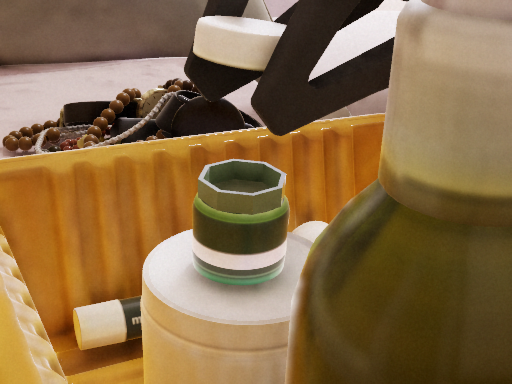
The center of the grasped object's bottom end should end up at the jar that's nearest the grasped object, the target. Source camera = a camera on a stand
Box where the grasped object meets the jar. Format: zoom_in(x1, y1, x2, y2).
zoom_in(100, 0, 380, 280)
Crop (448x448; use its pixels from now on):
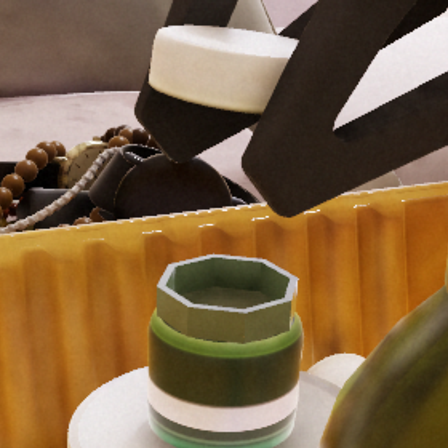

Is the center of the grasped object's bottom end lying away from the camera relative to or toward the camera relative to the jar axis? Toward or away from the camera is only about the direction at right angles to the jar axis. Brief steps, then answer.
Lower end at (239, 95), jar at (228, 281)
Gap along the axis ≈ 34.2 mm
Pushed straight on, it lands at (232, 274)
Its miss has a component of 6.4 px away from the camera
Scale that way ≈ 2.2 px/mm
Offset = 6.4 / 2.2 = 2.9 mm
Answer: away

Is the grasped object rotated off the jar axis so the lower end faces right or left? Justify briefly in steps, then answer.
Lower end at (239, 95)
10 mm back along its center line: (246, 38)
If it were straight, that would be at (241, 38)
The difference has a component of 5.5 px right
At about 5.84 px/mm, that's 5.5 / 5.84 = 0.9 mm
Its top leans asin(0.9 / 10) = 5° that way, so its lower end points left
Answer: left

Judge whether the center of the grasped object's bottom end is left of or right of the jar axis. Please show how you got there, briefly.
Lower end at (239, 95), jar at (228, 281)
Gap along the axis ≈ 34.2 mm
Pushed straight on, it lands at (232, 274)
Its miss has a component of 3.9 px right
Scale that way ≈ 5.38 px/mm
Offset = 3.9 / 5.38 = 0.7 mm
Answer: right

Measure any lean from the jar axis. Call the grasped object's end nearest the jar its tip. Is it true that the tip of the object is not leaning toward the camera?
No

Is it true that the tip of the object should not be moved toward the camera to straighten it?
Yes
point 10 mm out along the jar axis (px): (230, 230)
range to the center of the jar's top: 22.1 cm
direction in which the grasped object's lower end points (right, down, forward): [-0.13, 0.93, 0.36]
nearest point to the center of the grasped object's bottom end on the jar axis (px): (235, 100)
